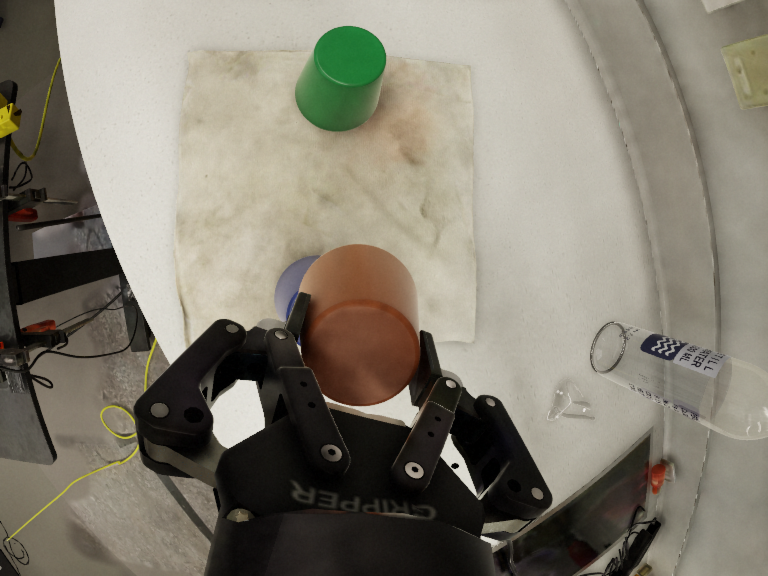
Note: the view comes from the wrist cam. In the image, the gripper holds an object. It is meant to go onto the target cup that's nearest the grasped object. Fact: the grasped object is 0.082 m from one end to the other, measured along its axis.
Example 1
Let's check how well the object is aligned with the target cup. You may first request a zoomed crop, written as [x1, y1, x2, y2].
[220, 180, 430, 390]
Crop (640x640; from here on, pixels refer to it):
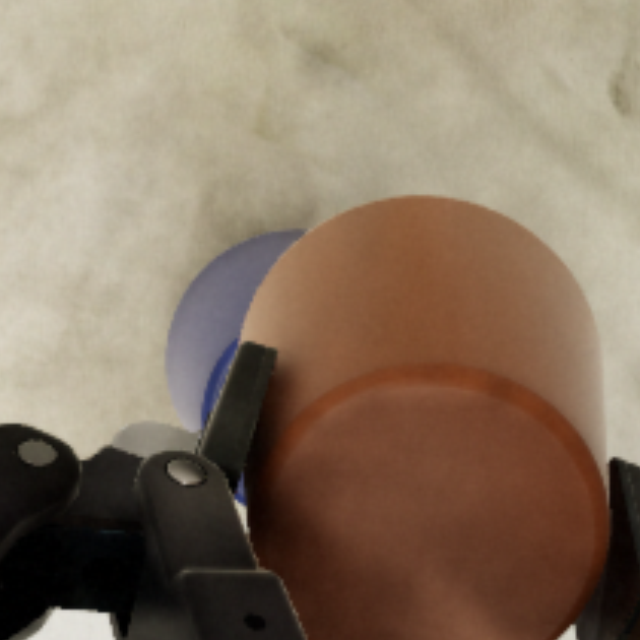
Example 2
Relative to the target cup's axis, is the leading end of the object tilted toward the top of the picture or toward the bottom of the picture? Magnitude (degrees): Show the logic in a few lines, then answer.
Leading end at [419, 375]
50 mm back along its center line: [425, 462]
If it were straight, that would be at [469, 429]
The difference has a component of 31.8 px toward the bottom of the picture
At about 5.65 px/mm, that's 31.8 / 5.65 = 5.6 mm
Its back end leans asin(5.6 / 50) = 6° that way, so its leading end points toward the top of the picture
Answer: 6° up
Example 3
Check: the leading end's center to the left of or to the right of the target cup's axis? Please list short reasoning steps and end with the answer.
Leading end at [419, 375], target cup at [319, 422]
Gap along the axis ≈ 15.9 mm
Pushed straight on, it lands at [408, 362]
Its miss has a component of 90.1 px to the right
Scale that way ≈ 4.37 px/mm
Offset = 90.1 / 4.37 = 20.6 mm
Answer: right
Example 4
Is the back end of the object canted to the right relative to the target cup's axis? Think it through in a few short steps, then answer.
Leading end at [419, 375]
50 mm back along its center line: [425, 462]
If it were straight, that would be at [469, 429]
The difference has a component of 44.2 px to the left
At about 5.74 px/mm, that's 44.2 / 5.74 = 7.7 mm
Its back end leans asin(7.7 / 50) = 9° that way, so its leading end points to the right
Answer: no
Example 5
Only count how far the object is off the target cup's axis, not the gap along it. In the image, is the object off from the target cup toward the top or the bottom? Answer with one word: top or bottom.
top
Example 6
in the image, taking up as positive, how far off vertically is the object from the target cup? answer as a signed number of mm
+13.0 mm
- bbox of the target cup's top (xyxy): [204, 307, 431, 532]
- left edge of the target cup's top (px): [203, 427]
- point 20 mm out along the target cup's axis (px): [327, 443]
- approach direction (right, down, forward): [-0.24, -0.15, 0.96]
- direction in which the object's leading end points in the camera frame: [-0.09, -0.26, 0.96]
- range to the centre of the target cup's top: 25.6 cm
